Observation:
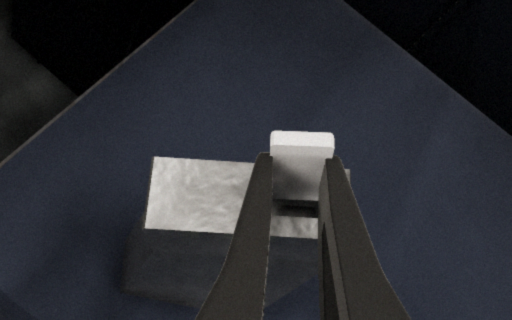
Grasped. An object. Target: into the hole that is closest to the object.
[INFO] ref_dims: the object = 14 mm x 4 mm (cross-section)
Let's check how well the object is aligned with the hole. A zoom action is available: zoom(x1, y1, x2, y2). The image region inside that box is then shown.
zoom(230, 90, 380, 240)
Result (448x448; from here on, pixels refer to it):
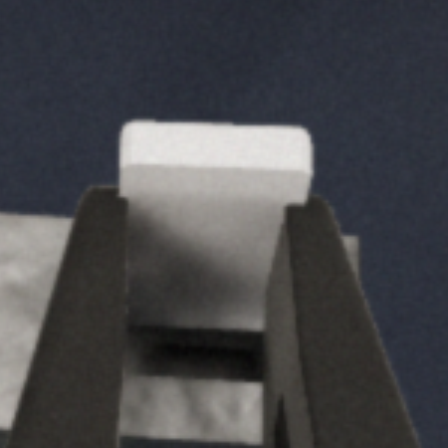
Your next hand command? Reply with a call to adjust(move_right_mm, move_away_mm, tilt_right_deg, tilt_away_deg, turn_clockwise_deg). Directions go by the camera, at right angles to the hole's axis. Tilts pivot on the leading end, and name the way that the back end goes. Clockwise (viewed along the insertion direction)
adjust(-0.5, -1.7, 5, -4, 0)
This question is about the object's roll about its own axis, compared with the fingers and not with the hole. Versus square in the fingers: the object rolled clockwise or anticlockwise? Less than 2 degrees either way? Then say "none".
none
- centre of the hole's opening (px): [181, 330]
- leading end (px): [194, 307]
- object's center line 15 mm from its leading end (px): [205, 226]
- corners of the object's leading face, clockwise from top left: [116, 283], [273, 290], [273, 331], [114, 324]
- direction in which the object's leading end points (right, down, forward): [0.00, 0.48, 0.88]
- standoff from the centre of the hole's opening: 2.1 mm
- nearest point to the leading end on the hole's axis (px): [183, 322]
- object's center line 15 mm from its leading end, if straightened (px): [216, 242]
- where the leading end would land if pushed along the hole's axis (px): [191, 315]
